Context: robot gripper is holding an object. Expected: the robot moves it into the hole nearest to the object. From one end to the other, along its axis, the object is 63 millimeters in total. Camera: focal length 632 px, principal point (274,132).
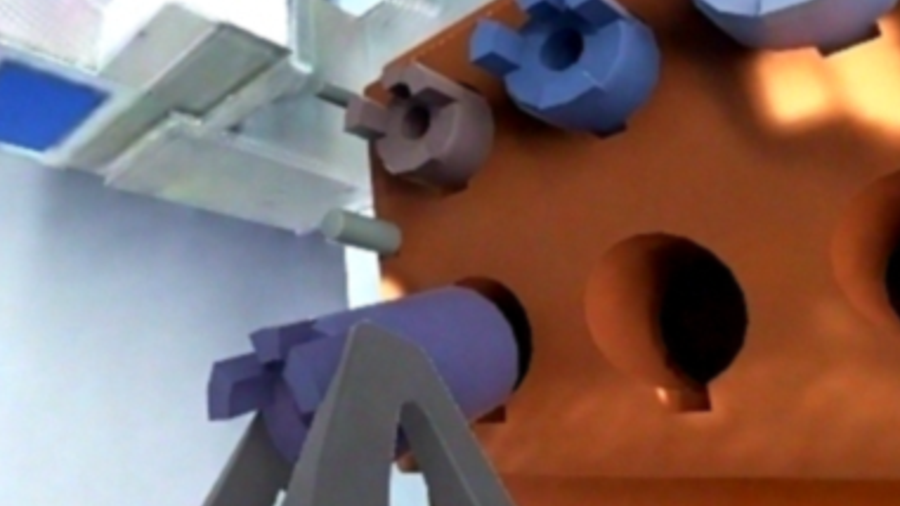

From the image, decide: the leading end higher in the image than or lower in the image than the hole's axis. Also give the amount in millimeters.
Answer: 1 mm lower
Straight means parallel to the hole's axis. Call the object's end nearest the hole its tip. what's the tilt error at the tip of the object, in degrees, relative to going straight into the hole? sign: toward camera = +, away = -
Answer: -7°
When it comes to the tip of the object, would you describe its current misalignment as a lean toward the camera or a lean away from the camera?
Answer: Away
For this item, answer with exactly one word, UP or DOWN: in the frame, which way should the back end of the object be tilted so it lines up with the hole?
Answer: UP
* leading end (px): (460,346)
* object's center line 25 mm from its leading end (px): (397,370)
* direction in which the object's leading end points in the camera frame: [0.72, 0.04, 0.69]
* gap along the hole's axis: 7 mm
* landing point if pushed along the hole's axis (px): (479,349)
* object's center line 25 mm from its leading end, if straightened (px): (386,336)
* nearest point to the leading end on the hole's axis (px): (460,344)
